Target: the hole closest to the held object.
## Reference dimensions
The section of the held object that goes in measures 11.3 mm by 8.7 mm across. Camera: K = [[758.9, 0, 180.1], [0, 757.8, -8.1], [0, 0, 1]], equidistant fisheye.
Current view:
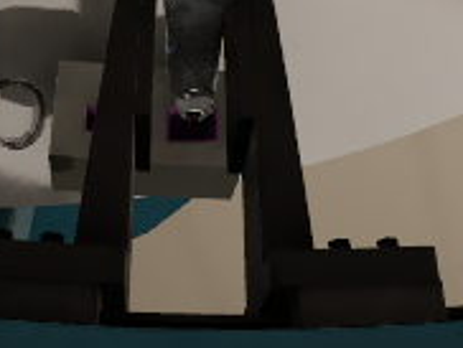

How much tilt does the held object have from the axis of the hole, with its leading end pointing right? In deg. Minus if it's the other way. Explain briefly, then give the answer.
Leading end at [193, 110]
30 mm back along its center line: [195, 46]
If it were straight, that would be at [208, 48]
The difference has a component of 12.5 px left
At about 4.18 px/mm, that's 12.5 / 4.18 = 3.0 mm
Its rear end leans asin(3.0 / 30) = 6° that way, so its leading end points right
Answer: +6

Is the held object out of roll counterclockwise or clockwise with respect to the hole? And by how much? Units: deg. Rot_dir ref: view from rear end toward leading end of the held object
Clockwise, 3 degrees

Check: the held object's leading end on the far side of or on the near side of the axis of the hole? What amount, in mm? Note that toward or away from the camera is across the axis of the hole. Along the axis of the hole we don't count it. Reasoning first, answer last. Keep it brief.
Leading end at [193, 110], hole at [192, 124]
Gap along the axis ≈ 2.7 mm
Pushed straight in, it lands at [192, 115]
Its miss has a component of 8.8 px to the far side
Scale that way ≈ 3.15 px/mm
Offset = 8.8 / 3.15 = 2.8 mm
Answer: Far side, 2.8 mm

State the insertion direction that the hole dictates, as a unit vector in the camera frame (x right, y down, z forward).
[-0.10, 0.62, 0.77]

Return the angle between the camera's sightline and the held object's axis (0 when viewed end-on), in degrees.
31 degrees

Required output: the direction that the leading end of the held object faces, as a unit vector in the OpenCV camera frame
[0.00, 0.64, 0.77]
